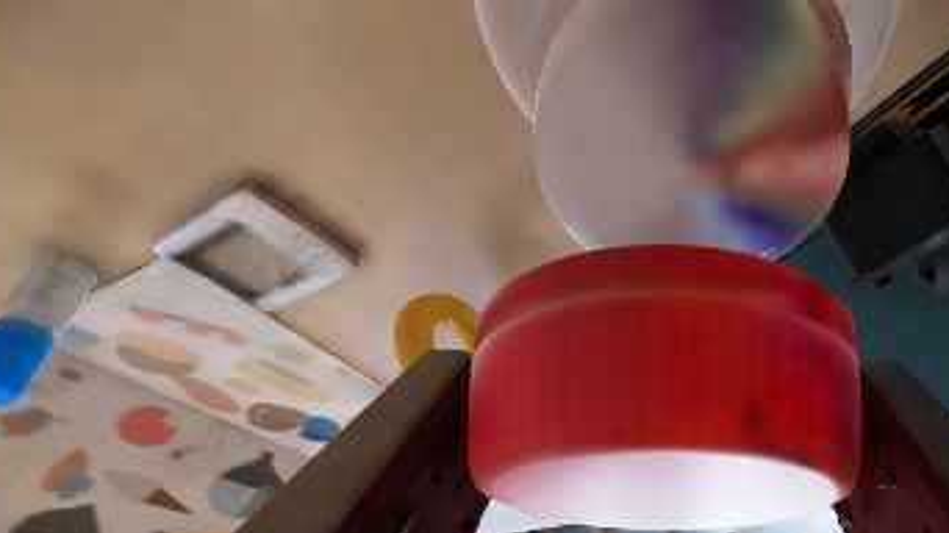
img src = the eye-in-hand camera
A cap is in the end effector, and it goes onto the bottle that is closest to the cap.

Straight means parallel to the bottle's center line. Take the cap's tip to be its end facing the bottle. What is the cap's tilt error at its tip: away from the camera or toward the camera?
The tip is off by 9° toward the camera.
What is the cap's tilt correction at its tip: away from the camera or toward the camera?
The tip needs 9° away from the camera.
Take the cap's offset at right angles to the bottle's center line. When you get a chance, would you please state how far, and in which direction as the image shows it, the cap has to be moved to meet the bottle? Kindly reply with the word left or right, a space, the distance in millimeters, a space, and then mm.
right 3 mm
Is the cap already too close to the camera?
No
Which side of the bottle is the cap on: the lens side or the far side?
the far side
